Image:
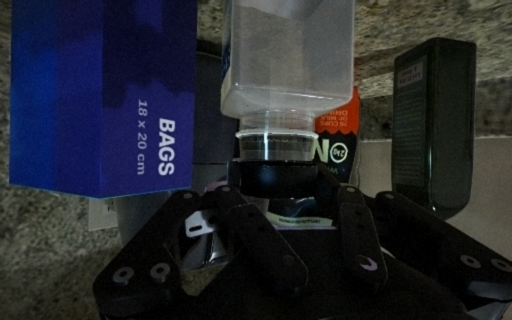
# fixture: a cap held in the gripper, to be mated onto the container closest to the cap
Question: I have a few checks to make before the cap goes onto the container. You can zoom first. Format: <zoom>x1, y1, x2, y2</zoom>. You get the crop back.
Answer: <zoom>240, 110, 360, 230</zoom>
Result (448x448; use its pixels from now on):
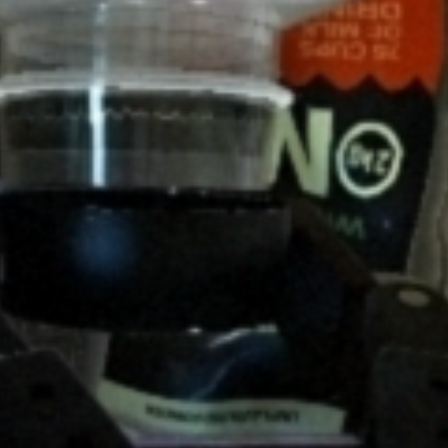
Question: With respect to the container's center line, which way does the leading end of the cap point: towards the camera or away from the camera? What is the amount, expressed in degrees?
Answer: Towards, 3°
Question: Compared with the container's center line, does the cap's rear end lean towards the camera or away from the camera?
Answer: Away
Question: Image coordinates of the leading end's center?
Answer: (136,199)
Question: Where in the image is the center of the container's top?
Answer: (133,187)
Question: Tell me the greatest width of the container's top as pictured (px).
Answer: 269 px
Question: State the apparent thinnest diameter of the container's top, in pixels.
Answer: 3 px
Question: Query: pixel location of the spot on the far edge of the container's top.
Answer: (133,187)
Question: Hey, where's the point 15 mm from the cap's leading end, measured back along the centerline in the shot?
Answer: (133,280)
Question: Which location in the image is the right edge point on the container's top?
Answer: (269,190)
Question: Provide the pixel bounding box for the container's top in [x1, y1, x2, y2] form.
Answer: [0, 183, 269, 190]
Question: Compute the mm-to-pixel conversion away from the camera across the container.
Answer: 0.0
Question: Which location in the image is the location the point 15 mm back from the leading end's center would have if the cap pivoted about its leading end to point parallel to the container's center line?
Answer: (134,281)
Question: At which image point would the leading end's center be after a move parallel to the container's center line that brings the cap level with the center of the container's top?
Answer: (137,187)
